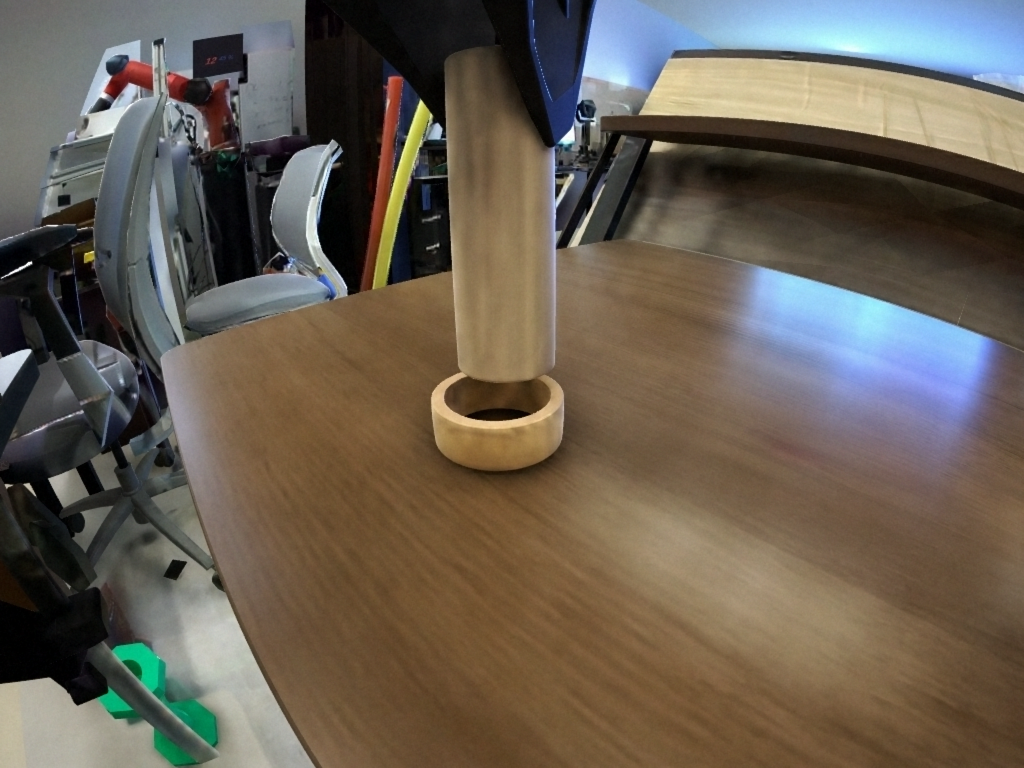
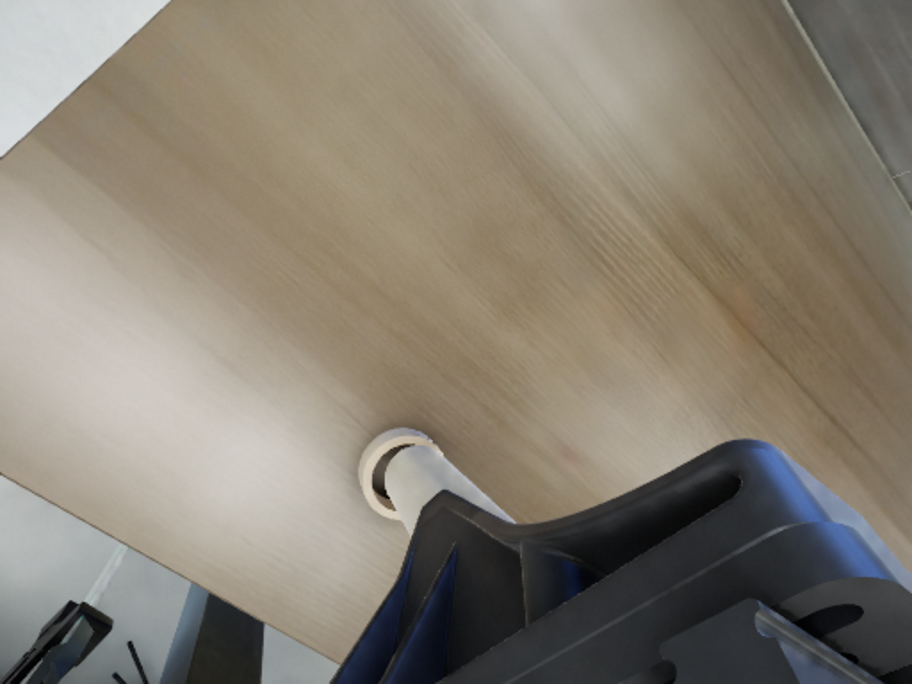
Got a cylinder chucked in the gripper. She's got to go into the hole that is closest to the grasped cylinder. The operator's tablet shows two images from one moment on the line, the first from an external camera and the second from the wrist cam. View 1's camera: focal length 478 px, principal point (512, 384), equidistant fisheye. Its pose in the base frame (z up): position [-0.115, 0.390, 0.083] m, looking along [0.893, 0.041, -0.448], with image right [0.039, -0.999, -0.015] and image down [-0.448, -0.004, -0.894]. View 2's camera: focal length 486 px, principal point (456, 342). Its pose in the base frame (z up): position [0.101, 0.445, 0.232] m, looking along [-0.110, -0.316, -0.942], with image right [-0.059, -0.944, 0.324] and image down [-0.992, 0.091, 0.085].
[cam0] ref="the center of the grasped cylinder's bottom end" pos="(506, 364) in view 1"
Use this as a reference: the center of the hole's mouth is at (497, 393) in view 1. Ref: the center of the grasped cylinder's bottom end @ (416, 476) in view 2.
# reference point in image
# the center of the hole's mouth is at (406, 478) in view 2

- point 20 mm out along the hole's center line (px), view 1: (495, 331)
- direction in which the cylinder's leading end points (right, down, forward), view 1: [0.03, 0.91, 0.41]
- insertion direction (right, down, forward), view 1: [0.02, 0.89, 0.45]
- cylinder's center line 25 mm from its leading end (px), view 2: (430, 495)
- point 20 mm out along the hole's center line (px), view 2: (417, 494)
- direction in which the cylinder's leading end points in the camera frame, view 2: [-0.31, -0.04, 0.95]
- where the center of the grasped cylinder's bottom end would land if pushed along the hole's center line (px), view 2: (412, 470)
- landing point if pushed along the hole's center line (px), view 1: (507, 388)

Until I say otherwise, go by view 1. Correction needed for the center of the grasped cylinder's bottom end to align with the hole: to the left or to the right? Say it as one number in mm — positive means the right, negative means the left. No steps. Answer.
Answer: -3.1

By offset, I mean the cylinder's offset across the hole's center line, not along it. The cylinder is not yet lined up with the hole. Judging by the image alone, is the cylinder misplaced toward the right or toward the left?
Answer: Toward the right

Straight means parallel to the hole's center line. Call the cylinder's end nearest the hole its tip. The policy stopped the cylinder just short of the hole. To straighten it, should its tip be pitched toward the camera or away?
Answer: Its tip should be pitched away from the camera.

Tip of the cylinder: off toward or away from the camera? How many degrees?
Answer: Toward, 3°

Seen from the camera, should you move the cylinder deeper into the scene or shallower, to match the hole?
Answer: Shallower

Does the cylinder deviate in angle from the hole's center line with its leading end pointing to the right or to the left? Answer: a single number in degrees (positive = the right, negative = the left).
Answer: 0
